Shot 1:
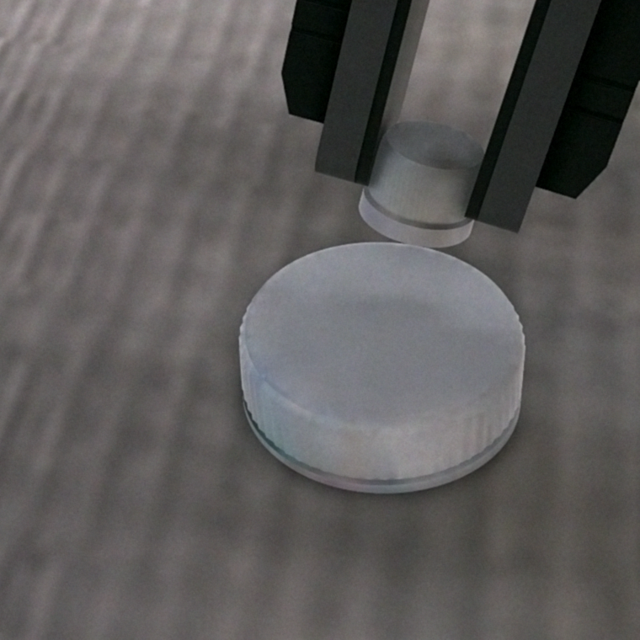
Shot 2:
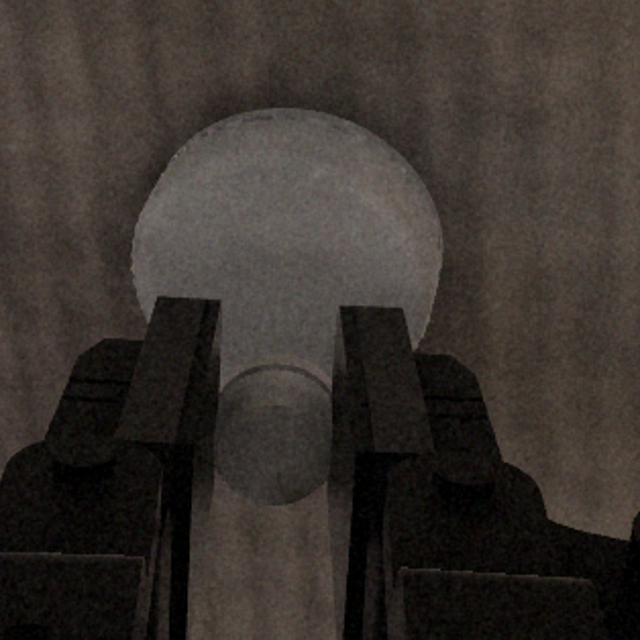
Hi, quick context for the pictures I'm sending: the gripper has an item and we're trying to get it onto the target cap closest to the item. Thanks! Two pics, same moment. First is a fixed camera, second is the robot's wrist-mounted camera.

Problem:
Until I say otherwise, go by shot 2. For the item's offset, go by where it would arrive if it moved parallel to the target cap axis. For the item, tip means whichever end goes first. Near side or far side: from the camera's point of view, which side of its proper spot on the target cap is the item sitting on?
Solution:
Far side
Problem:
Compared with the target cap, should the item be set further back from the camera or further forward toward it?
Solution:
Further forward
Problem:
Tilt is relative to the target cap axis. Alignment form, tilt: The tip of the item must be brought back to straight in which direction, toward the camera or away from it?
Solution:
The tip must be brought back 12° toward the camera.
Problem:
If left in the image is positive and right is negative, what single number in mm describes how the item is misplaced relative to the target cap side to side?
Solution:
-5 mm
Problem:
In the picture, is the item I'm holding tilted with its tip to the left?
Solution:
Yes
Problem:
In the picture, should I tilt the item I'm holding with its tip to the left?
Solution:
No
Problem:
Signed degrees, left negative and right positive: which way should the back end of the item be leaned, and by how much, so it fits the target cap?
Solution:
-6°
